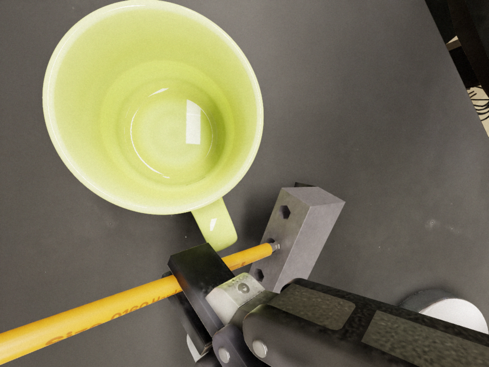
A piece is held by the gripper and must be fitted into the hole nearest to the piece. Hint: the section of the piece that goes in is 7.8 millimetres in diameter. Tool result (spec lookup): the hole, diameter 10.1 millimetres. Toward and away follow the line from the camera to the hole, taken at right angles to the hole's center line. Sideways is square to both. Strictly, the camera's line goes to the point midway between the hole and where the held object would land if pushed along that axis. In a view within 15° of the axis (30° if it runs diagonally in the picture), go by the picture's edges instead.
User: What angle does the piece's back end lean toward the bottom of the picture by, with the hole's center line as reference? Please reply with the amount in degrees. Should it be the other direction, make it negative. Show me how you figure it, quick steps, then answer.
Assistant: Leading end at [278, 244]
50 mm back along its center line: [217, 268]
If it were straight, that would be at [215, 263]
The difference has a component of 5.4 px toward the bottom of the picture
At about 2.08 px/mm, that's 5.4 / 2.08 = 2.6 mm
Its back end leans asin(2.6 / 50) = 3° that way, so its leading end points toward the top of the picture
Answer: 3
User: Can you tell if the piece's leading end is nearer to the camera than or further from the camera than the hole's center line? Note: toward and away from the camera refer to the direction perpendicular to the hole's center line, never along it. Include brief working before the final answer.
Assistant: Leading end at [278, 244], hole at [270, 245]
Gap along the axis ≈ 0.5 mm
Pushed straight in, it lands at [279, 244]
Its miss has a component of 8.0 px nearer to the camera
Scale that way ≈ 1.11 px/mm
Offset = 8.0 / 1.11 = 7.2 mm
Answer: nearer
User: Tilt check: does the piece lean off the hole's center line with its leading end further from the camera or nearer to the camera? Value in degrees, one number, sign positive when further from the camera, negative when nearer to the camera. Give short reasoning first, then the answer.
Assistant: If it were straight, the piece would be seen about 42° from end-on
It's seen about 41° from end-on
Its back end leans 42 - 41 = 1° nearer to the camera, so its leading end points further from the camera
Answer: 1
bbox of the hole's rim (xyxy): [265, 237, 276, 253]
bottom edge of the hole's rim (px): [273, 252]
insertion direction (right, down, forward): [0.74, -0.01, 0.67]
